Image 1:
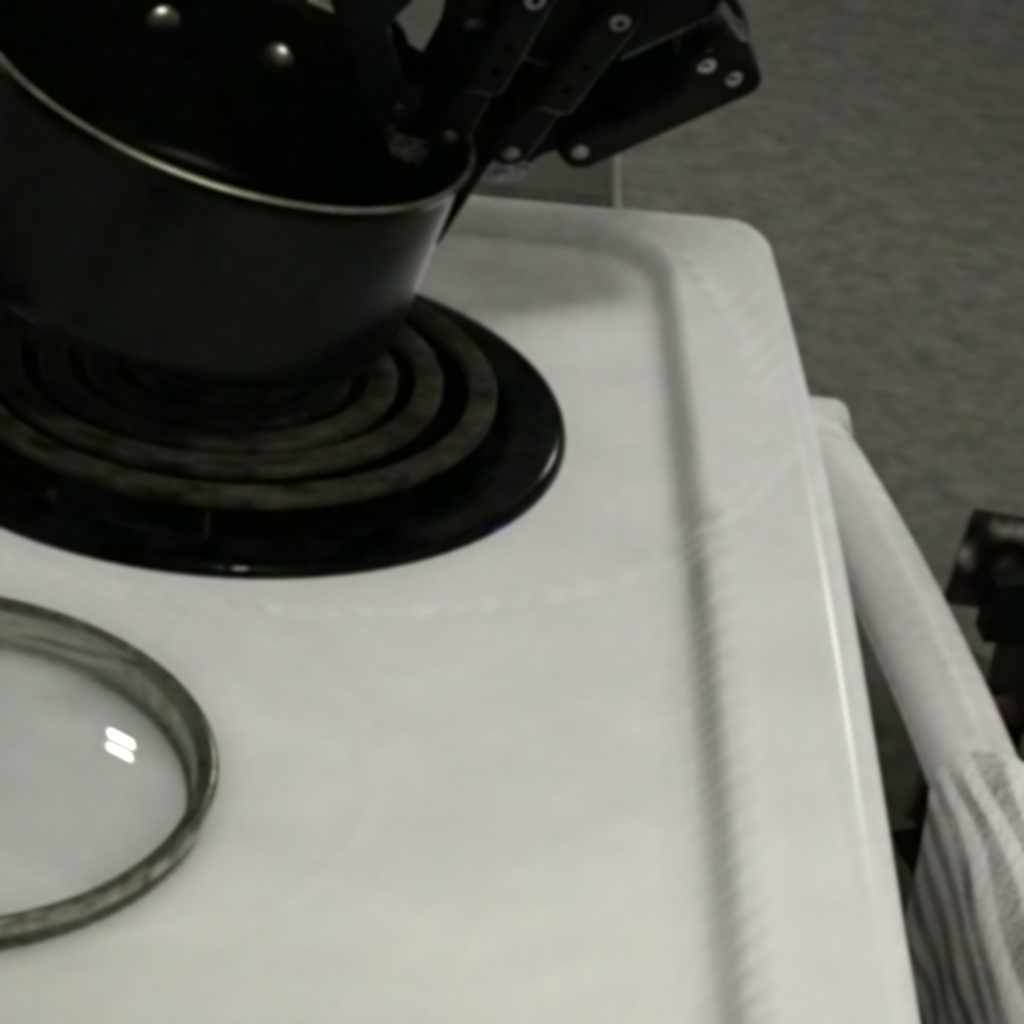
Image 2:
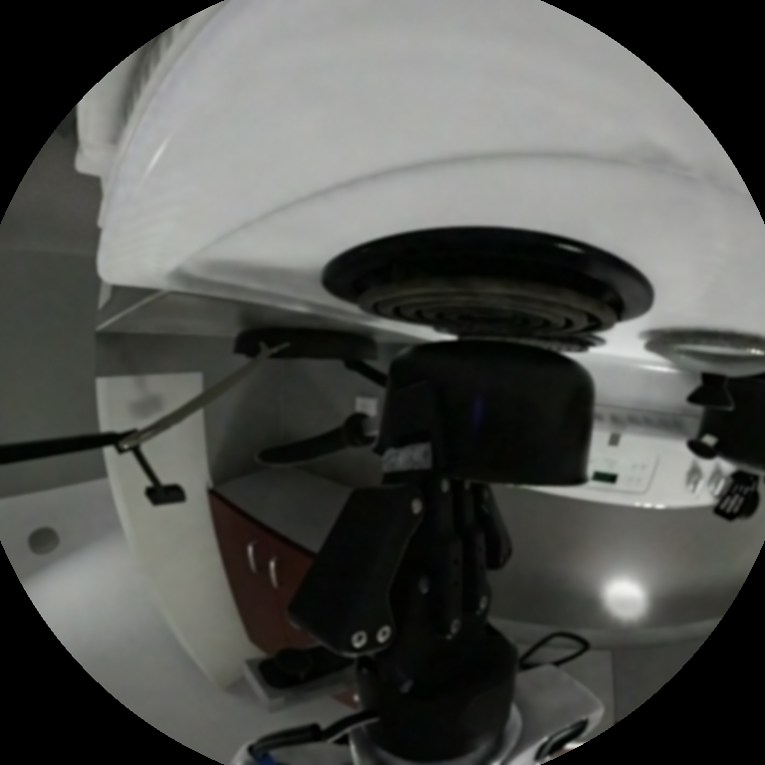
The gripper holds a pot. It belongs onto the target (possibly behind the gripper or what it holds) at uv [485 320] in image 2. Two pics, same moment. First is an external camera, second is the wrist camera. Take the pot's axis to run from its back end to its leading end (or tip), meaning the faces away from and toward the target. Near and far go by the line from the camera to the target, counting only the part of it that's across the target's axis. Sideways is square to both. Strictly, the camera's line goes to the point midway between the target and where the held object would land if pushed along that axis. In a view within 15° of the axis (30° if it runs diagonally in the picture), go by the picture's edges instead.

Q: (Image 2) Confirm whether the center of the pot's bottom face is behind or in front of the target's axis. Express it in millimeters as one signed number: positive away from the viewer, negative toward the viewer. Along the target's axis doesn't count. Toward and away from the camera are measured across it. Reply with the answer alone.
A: +16.2
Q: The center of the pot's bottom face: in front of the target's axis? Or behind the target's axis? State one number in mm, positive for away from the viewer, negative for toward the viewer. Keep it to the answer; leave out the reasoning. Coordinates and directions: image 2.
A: +16.2
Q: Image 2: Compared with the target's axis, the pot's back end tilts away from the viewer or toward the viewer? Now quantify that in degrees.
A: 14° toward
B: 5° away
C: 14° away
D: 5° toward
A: A
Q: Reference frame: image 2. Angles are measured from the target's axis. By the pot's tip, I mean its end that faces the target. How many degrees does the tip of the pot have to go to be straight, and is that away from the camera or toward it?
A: 14°, toward the camera
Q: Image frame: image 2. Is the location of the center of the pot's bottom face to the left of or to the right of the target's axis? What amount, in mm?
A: Right, 6.8 mm
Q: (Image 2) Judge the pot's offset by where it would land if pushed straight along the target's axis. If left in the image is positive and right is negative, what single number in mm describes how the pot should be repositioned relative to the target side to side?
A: +6.8 mm
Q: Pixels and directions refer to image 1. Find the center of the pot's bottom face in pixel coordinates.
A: (158, 271)
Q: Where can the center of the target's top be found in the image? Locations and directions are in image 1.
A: (213, 362)
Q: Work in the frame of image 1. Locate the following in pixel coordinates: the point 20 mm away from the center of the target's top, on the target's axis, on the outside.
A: (218, 297)
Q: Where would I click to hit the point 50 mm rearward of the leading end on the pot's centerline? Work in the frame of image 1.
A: (213, 114)
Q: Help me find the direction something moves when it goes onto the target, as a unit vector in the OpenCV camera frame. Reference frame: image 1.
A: [-0.10, 0.87, 0.48]
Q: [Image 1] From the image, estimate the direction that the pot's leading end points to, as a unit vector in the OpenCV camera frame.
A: [-0.34, 0.81, 0.47]
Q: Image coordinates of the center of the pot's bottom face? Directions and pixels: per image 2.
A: (493, 367)
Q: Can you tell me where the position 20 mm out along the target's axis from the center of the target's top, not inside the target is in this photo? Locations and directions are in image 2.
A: (483, 353)
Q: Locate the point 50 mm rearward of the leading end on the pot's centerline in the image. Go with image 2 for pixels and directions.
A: (484, 443)
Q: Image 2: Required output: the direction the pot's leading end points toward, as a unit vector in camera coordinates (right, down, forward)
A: [0.16, -0.98, 0.13]
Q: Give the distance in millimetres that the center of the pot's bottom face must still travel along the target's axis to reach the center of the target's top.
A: 28.4 mm
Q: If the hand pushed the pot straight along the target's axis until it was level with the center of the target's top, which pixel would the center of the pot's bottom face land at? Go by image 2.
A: (496, 324)
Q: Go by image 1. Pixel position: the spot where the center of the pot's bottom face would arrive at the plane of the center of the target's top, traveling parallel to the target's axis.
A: (151, 363)
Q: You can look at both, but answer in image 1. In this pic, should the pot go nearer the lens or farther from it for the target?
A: Farther
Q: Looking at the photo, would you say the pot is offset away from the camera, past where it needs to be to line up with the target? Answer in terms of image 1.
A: No
